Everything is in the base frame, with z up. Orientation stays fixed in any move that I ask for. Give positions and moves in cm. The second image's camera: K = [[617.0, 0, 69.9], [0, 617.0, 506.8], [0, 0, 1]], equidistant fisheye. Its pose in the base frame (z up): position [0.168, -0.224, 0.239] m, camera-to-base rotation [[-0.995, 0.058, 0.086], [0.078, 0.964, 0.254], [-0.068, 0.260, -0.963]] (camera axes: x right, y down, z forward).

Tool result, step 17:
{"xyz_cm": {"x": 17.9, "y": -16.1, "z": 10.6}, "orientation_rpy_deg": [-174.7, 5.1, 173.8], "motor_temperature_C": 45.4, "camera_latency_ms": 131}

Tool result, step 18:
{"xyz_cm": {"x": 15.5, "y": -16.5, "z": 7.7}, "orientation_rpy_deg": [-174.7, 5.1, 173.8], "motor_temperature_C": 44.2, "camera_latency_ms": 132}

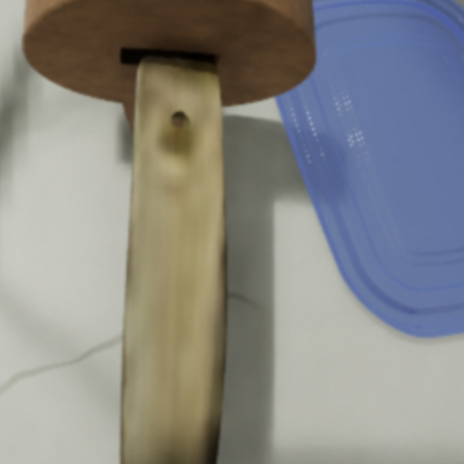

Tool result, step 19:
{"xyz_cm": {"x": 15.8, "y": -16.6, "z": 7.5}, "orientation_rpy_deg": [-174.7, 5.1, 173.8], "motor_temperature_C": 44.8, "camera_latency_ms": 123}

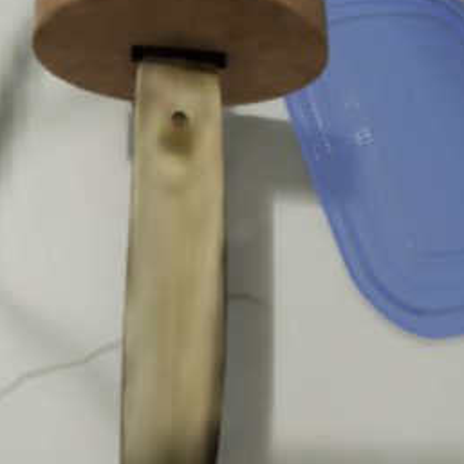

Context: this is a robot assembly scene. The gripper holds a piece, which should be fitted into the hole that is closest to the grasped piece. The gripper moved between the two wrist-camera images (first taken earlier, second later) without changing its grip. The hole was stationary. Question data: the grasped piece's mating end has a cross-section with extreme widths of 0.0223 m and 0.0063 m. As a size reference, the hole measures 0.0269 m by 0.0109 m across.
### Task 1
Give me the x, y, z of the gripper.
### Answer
{"x": 15.8, "y": -16.6, "z": 7.5}
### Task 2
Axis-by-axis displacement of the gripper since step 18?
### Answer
{"x": 0.3, "y": -0.1, "z": -0.2}
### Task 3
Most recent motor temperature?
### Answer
44.8 C
